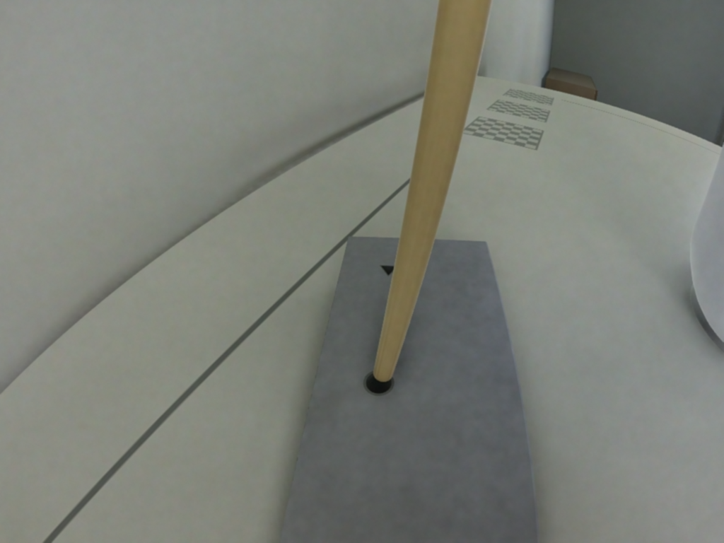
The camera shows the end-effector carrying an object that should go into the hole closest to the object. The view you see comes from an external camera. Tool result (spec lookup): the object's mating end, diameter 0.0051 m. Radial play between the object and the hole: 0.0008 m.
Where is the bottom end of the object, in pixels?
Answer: [382, 374]
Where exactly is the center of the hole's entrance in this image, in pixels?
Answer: [378, 382]
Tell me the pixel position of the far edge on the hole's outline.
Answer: [378, 372]
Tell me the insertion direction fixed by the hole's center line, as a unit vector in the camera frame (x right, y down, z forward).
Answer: [0.04, 0.77, 0.64]
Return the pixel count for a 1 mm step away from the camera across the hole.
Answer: 3.2
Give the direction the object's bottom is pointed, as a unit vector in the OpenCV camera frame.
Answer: [-0.07, 0.66, 0.74]
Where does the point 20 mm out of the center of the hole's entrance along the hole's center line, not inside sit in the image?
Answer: [378, 332]
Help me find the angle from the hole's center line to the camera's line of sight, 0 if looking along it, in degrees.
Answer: 32
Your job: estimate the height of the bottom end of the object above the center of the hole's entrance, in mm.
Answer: 2
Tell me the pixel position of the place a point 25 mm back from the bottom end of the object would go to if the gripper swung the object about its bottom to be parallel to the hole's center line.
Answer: [382, 305]
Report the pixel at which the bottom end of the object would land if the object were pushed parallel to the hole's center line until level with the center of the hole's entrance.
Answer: [382, 378]
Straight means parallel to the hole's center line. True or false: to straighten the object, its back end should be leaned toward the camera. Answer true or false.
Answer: false
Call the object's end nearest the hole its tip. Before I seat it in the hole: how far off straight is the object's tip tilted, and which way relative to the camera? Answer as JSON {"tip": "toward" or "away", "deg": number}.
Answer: {"tip": "away", "deg": 8}
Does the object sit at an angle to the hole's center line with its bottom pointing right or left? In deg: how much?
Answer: 6° left
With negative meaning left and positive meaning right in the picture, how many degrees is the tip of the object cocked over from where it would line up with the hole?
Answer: -6°
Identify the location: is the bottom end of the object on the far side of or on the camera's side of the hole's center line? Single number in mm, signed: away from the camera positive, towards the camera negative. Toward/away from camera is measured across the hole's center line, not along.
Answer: 1
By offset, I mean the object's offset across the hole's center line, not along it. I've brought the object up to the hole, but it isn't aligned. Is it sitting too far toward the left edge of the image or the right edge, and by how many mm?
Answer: The right edge, 1 mm
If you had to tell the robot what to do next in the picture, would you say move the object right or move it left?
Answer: I'd say move it left.
